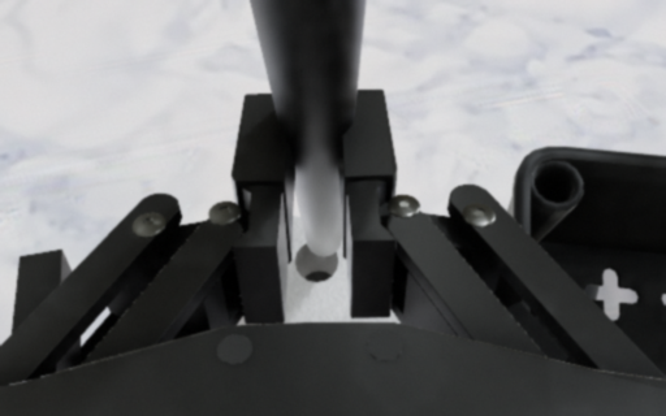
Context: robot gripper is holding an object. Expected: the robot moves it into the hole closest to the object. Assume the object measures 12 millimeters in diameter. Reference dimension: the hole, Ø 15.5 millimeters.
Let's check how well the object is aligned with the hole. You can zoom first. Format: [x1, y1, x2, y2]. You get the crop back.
[230, 140, 410, 320]
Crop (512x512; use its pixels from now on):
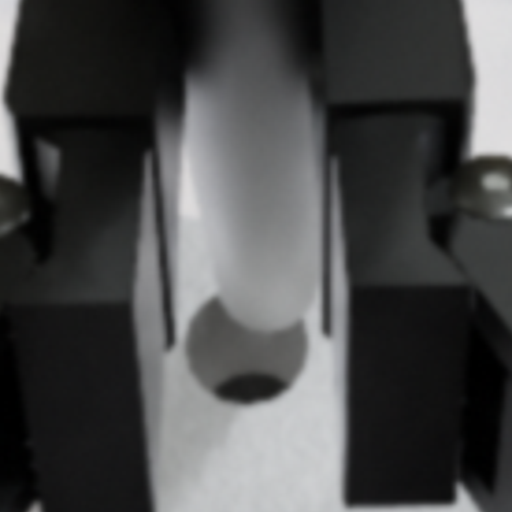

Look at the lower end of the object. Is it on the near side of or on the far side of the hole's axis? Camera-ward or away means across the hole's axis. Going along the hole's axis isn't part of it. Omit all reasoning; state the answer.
Far side

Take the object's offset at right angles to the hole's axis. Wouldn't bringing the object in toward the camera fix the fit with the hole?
Yes

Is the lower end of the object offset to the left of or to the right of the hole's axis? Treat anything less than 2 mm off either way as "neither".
Right

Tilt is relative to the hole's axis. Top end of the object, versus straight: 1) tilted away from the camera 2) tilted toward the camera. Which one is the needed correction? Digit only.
1

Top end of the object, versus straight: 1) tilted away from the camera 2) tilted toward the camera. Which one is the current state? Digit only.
2
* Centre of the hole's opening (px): (246, 344)
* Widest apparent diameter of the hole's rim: 125 px
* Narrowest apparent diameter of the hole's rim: 116 px
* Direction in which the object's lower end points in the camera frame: [0.00, 0.20, 0.98]
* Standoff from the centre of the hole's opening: 14.0 mm
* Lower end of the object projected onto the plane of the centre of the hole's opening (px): (269, 321)
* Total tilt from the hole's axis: 11.6°
